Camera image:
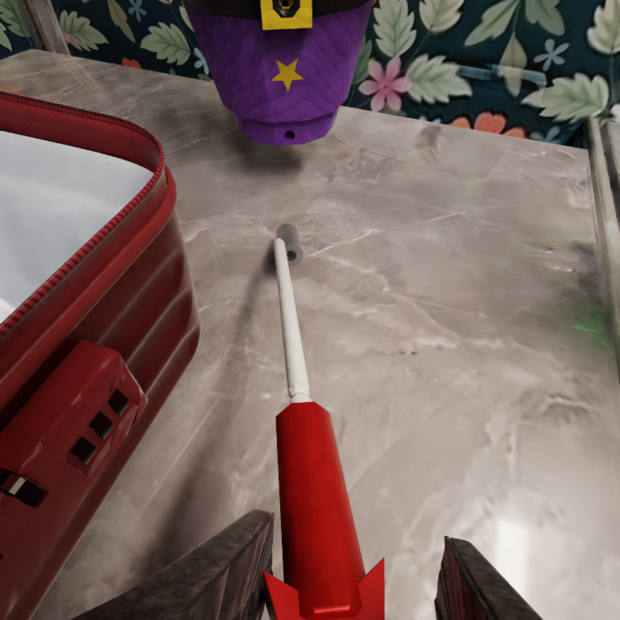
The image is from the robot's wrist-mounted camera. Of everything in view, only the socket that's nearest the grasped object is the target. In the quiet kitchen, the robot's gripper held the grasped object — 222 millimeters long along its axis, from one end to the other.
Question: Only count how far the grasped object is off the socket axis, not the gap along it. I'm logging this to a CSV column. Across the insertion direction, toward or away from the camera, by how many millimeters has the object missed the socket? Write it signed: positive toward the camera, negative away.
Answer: 13
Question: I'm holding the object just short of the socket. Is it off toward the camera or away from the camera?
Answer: It's off toward the camera.
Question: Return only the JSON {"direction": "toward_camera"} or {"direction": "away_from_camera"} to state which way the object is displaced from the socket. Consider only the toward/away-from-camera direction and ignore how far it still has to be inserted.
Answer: {"direction": "toward_camera"}
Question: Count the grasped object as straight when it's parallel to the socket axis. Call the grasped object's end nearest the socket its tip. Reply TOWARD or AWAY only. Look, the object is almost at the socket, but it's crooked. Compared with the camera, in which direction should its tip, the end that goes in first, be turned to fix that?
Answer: TOWARD
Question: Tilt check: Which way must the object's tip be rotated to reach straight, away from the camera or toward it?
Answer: The tip must be rotated 4° toward the camera.
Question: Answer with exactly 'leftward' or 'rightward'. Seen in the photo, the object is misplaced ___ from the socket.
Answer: leftward
